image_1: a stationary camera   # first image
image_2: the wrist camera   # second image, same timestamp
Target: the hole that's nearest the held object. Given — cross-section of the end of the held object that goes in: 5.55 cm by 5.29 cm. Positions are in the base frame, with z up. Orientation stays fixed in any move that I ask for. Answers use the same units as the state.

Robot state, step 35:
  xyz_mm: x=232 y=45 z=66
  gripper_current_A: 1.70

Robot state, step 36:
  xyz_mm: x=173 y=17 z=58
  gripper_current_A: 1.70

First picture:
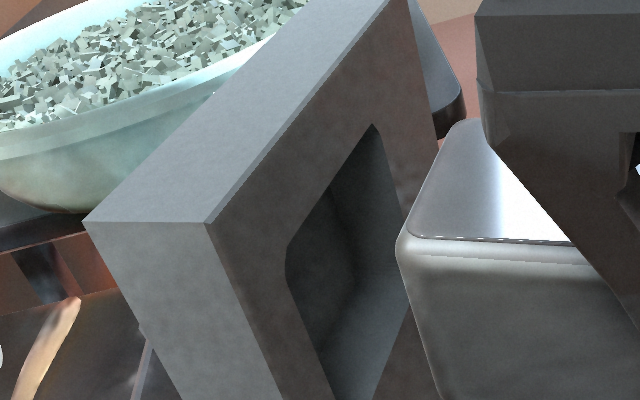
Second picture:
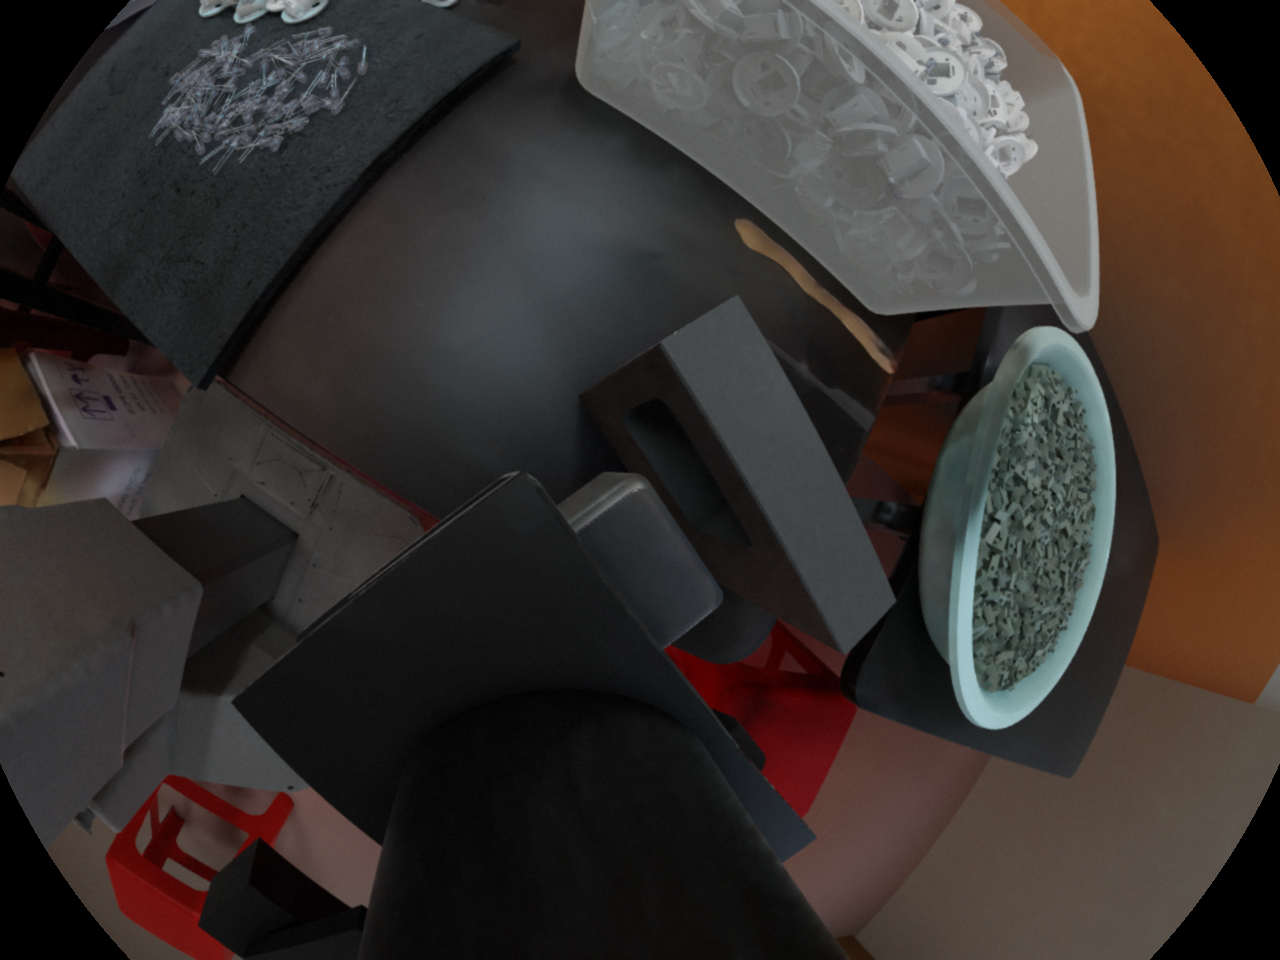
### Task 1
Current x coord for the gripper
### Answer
173 mm

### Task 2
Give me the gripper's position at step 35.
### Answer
x=232 y=45 z=66
